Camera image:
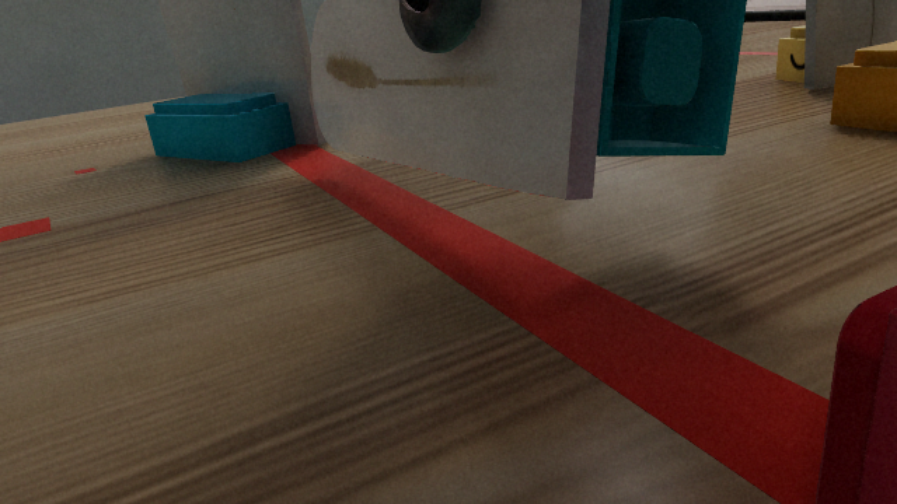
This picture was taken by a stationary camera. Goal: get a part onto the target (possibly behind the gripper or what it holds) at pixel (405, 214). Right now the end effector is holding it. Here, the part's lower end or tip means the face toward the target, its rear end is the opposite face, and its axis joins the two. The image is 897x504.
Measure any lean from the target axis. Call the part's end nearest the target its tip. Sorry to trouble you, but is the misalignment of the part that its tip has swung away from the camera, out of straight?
No
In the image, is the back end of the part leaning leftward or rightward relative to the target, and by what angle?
Rightward, 9°
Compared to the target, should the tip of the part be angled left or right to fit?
Right.
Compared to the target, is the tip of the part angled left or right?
Left.
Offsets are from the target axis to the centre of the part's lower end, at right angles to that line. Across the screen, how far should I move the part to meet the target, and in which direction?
1 mm to the left
